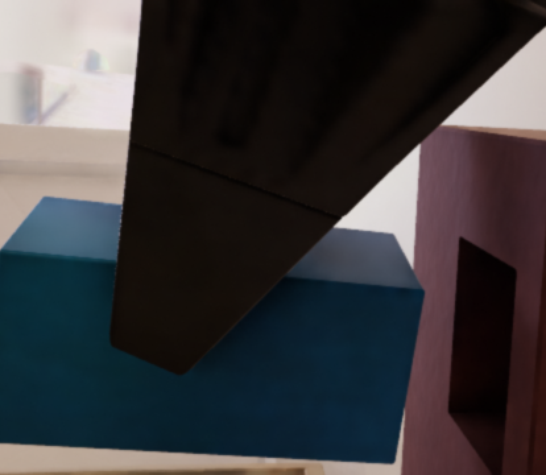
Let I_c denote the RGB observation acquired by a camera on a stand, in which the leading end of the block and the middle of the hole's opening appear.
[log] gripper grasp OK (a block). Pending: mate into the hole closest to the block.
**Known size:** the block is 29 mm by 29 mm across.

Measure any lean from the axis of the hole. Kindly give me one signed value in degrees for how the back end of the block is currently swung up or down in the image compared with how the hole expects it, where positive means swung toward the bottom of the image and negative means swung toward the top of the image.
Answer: -4°
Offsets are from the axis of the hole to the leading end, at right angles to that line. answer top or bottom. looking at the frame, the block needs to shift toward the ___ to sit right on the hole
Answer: bottom
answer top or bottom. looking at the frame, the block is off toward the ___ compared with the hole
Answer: top
